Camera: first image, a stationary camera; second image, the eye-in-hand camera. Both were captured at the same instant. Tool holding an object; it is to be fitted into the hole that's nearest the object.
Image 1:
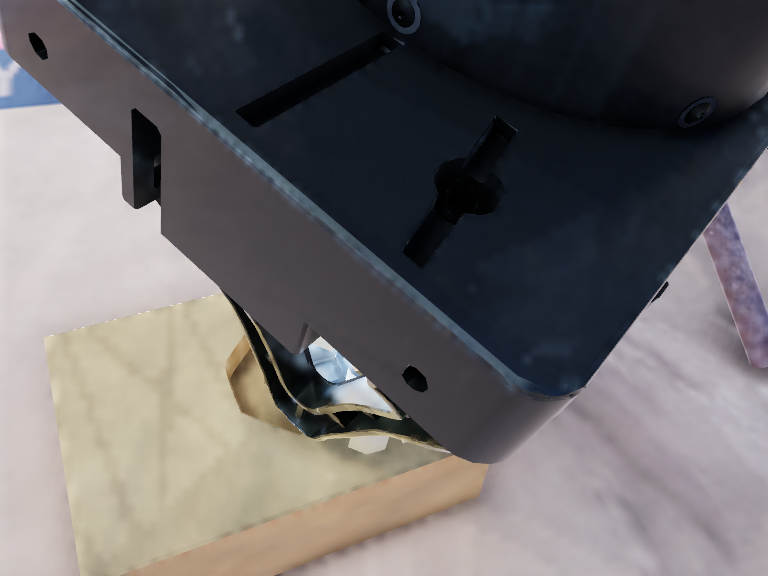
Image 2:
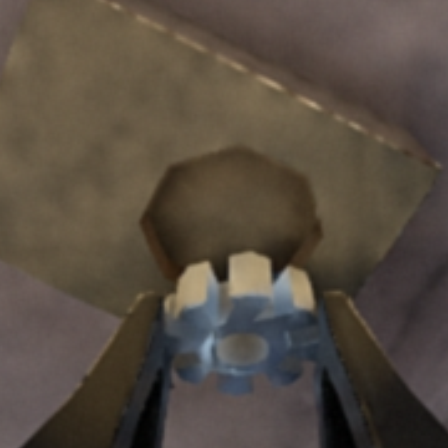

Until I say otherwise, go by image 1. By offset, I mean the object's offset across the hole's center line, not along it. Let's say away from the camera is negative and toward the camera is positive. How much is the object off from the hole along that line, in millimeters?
+9.4 mm
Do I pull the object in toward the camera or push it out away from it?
Push it out away from the camera, 9.4 mm.
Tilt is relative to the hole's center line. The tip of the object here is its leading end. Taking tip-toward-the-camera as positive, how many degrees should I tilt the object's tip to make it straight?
4.0 degrees
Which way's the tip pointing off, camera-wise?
Away from the camera.
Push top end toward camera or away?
away
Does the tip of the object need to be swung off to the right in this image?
Yes.
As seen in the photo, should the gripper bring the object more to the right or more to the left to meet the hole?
It should bring it more to the left.
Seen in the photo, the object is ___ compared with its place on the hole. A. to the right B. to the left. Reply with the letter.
A
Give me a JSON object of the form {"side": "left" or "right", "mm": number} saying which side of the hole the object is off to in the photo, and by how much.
{"side": "right", "mm": 14.4}
